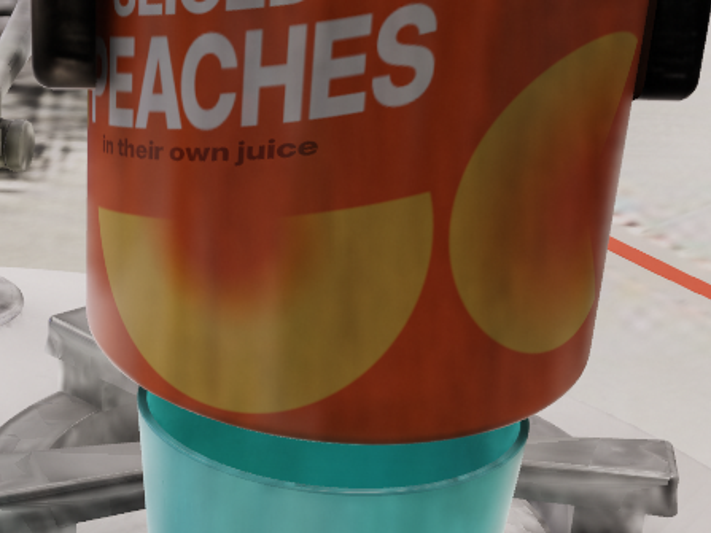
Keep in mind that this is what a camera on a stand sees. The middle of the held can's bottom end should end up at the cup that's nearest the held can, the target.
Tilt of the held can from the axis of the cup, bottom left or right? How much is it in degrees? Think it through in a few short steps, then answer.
Bottom at [340, 323]
30 mm back along its center line: [359, 102]
If it were straight, that would be at [359, 97]
The difference has a component of 0.6 px right
At about 8.19 px/mm, that's 0.6 / 8.19 = 0.1 mm
Its back end leans asin(0.1 / 30) = 0° that way
Final answer: 0 deg
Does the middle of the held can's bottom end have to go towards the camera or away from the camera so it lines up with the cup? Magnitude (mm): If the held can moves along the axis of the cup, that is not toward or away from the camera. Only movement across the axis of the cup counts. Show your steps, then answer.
Bottom at [340, 323], cup at [335, 399]
Gap along the axis ≈ 4.8 mm
Pushed straight on, it lands at [337, 357]
Its miss has a component of 42.2 px away from the camera
Scale that way ≈ 3.18 px/mm
Offset = 42.2 / 3.18 = 13.3 mm
Final answer: 13.3 mm towards
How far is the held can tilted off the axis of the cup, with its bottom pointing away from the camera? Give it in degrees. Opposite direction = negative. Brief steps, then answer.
If it were straight, the held can would be seen about 68° from end-on
It's seen about 64° from end-on
Its back end leans 68 - 64 = 4° towards the camera, so its bottom points away from the camera
Final answer: 4
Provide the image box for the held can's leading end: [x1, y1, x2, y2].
[88, 225, 586, 449]
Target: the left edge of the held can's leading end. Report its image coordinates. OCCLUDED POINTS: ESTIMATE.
[90, 301]
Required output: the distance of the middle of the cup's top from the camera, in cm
20.3 cm
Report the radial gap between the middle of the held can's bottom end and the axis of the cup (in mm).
13.3
